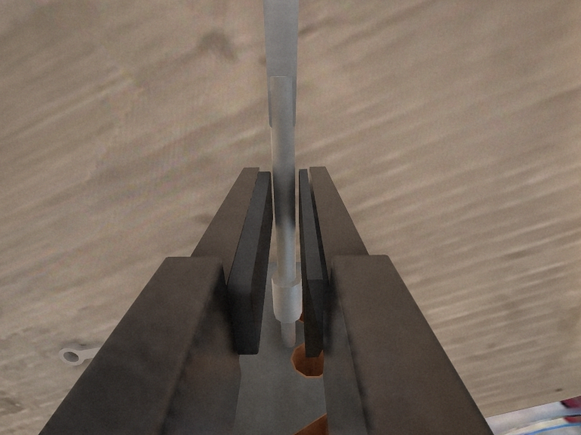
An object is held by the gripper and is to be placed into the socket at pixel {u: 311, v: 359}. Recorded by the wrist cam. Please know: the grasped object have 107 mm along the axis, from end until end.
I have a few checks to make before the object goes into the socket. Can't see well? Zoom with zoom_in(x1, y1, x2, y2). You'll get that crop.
zoom_in(190, 240, 340, 390)
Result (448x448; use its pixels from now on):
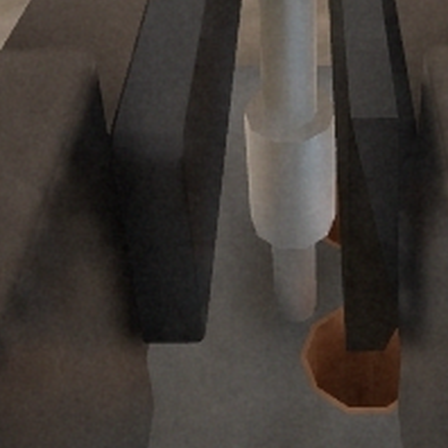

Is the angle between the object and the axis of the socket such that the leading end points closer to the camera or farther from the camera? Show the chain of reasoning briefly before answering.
Leading end at [295, 304]
30 mm back along its center line: [290, 111]
If it were straight, that would be at [293, 92]
The difference has a component of 18.5 px closer to the camera
At about 5.83 px/mm, that's 18.5 / 5.83 = 3.2 mm
Its rear end leans asin(3.2 / 30) = 6° that way, so its leading end points farther from the camera
=> Farther

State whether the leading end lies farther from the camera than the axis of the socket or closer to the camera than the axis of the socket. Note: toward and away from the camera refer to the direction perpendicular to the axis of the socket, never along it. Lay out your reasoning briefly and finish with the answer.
Leading end at [295, 304], socket at [363, 356]
Gap along the axis ≈ 1.4 mm
Pushed straight in, it lands at [295, 313]
Its miss has a component of 40.9 px farther from the camera
Scale that way ≈ 7.31 px/mm
Offset = 40.9 / 7.31 = 5.6 mm
=> Farther

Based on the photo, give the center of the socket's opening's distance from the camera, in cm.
10.6 cm

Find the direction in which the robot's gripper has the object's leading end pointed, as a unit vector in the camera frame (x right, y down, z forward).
[0.01, 0.87, 0.50]

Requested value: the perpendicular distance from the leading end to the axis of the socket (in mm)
9.7 mm
